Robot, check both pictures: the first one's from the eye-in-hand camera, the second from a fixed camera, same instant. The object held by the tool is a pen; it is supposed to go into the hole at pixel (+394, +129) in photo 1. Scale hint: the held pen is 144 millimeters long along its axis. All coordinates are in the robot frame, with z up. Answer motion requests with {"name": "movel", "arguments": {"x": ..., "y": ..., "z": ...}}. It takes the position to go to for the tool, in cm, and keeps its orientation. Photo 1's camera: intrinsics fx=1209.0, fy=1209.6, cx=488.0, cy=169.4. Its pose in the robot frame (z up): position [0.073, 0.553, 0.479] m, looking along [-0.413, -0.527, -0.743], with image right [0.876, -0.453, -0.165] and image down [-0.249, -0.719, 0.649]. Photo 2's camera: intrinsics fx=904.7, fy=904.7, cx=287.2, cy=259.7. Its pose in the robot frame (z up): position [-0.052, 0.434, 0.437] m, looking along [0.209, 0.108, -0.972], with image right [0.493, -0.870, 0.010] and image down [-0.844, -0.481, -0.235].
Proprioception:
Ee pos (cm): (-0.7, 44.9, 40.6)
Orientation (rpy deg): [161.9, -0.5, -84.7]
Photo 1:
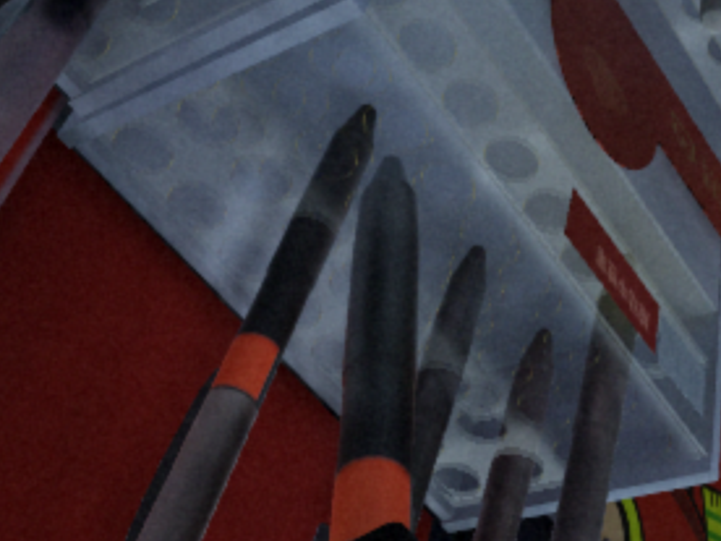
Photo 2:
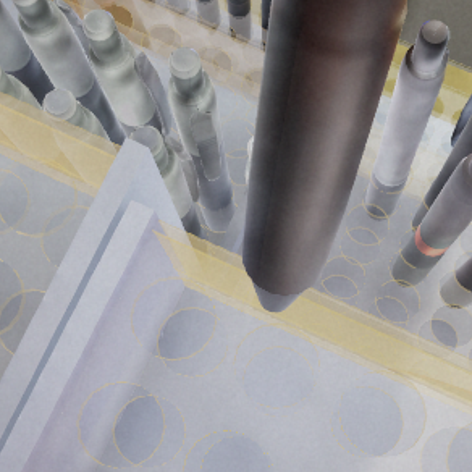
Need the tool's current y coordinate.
44.9
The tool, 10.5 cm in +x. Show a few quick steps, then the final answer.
Now at (-0.7, 44.9, 40.6)
Move by (10.5, 0.0, 0.0)
x: -0.7 + 10.5 = 9.8
y: 44.9 + 0.0 = 44.9
z: 40.6 + 0.0 = 40.6
Final answer: {"name": "movel", "arguments": {"x": 9.8, "y": 44.9, "z": 40.6}}
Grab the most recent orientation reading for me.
[161.9, -0.5, -84.7]
